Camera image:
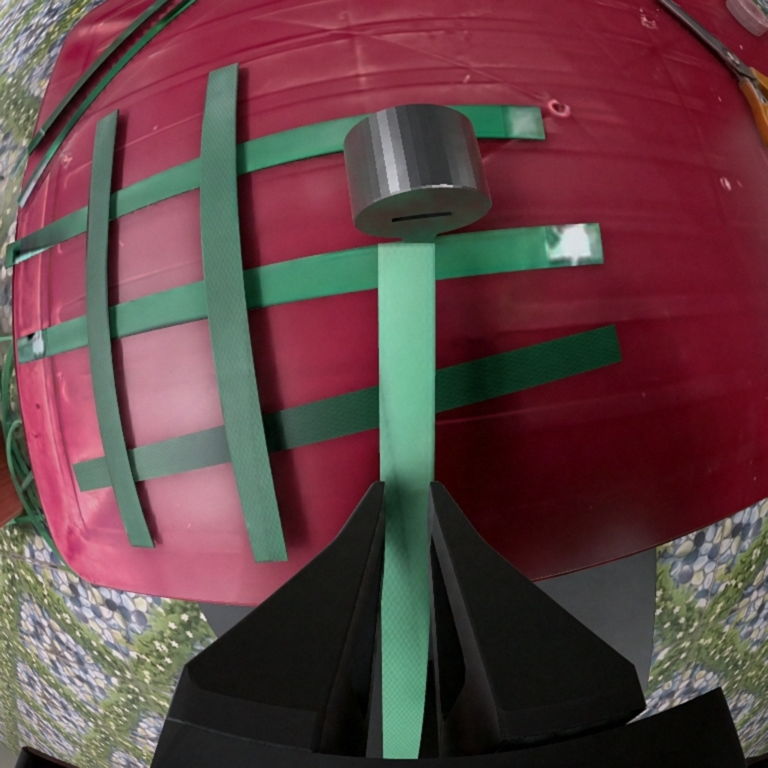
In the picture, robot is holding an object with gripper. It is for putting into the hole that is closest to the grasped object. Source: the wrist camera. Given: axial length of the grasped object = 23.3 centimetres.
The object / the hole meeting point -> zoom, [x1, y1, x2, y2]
[230, 100, 530, 400]
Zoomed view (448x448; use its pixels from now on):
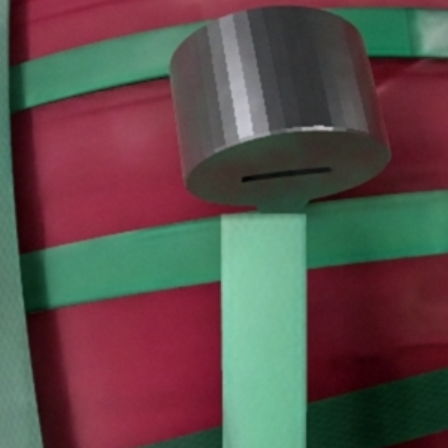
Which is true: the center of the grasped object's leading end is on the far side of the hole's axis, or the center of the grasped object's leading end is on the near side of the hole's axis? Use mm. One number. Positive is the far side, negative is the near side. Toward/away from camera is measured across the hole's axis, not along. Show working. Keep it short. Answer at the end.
Leading end at (263, 214), hole at (288, 173)
Gap along the axis ≈ 8.9 mm
Pushed straight in, it lands at (256, 171)
Its miss has a component of 6.6 px to the near side
Scale that way ≈ 1.75 px/mm
Offset = 6.6 / 1.75 = 3.8 mm
Answer: -3.8
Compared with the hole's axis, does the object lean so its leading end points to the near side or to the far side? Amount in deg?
1 degree to the far side
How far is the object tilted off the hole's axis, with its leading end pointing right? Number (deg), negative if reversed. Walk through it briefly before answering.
Leading end at (263, 214)
30 mm back along its center line: (265, 372)
If it were straight, that would be at (286, 370)
The difference has a component of 20.9 px left
At about 5.43 px/mm, that's 20.9 / 5.43 = 3.8 mm
Its back end leans asin(3.8 / 30) = 7° that way, so its leading end points right
Answer: 7
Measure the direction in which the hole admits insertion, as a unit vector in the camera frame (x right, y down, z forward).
[-0.14, -0.99, -0.06]
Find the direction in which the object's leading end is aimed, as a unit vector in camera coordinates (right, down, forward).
[-0.01, -1.00, -0.06]
